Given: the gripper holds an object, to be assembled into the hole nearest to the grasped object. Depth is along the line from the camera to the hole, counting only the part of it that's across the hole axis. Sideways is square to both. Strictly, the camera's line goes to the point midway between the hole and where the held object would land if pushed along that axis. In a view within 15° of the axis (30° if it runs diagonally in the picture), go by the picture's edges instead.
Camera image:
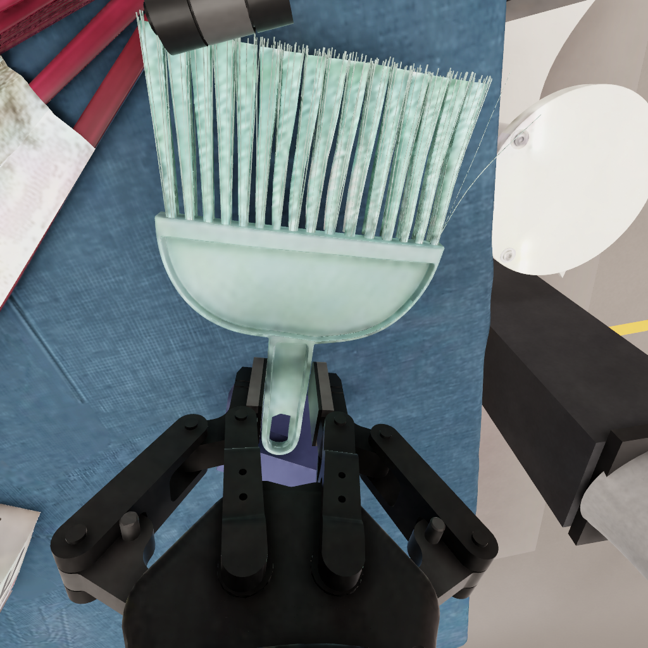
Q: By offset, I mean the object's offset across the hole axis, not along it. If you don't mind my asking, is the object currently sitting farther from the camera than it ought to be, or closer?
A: closer

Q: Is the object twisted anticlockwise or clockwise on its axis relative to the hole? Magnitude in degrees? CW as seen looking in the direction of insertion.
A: 2 degrees clockwise

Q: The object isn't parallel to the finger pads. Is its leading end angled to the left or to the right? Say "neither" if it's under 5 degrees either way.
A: neither

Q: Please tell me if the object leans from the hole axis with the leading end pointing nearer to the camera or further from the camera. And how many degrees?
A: 10 degrees further

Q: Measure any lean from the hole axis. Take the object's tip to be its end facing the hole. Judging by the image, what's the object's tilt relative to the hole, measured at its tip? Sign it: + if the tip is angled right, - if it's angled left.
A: 21°

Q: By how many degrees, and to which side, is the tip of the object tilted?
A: 21° to the right
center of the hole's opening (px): (274, 438)
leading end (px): (278, 450)
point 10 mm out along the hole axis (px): (282, 427)
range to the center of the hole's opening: 24.8 cm
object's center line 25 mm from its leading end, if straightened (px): (299, 422)
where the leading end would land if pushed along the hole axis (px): (276, 452)
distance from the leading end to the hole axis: 10.5 mm
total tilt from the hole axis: 23 degrees
